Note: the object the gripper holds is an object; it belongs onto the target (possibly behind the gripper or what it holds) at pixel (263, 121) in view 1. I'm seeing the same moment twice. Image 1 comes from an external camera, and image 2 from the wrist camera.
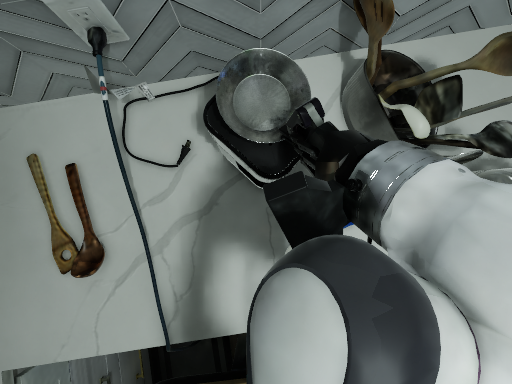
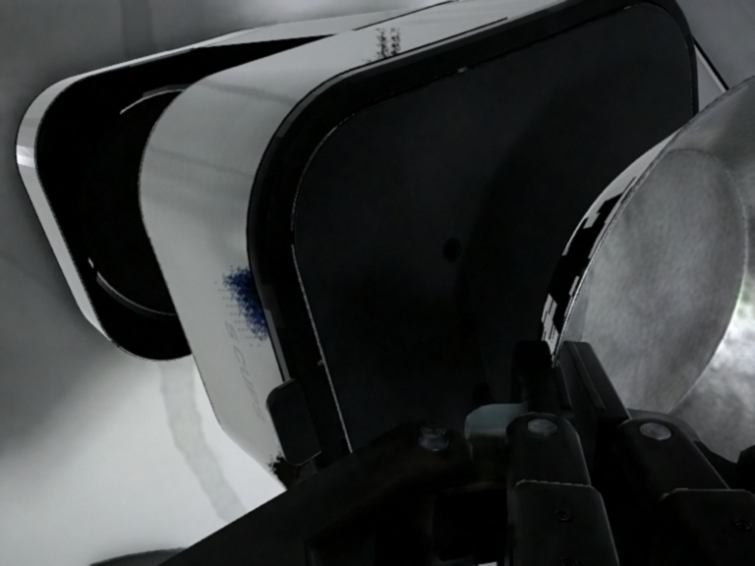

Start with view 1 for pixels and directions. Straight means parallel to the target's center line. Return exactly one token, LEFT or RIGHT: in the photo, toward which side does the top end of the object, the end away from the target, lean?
RIGHT
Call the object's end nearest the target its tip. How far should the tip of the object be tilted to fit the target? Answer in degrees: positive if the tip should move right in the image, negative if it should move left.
+6°
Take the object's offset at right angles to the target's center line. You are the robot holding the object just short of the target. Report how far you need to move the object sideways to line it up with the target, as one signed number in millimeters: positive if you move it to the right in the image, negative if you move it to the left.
+2.9 mm
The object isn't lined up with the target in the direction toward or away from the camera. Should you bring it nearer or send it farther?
Nearer
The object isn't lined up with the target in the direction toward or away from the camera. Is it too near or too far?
Too far
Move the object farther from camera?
No
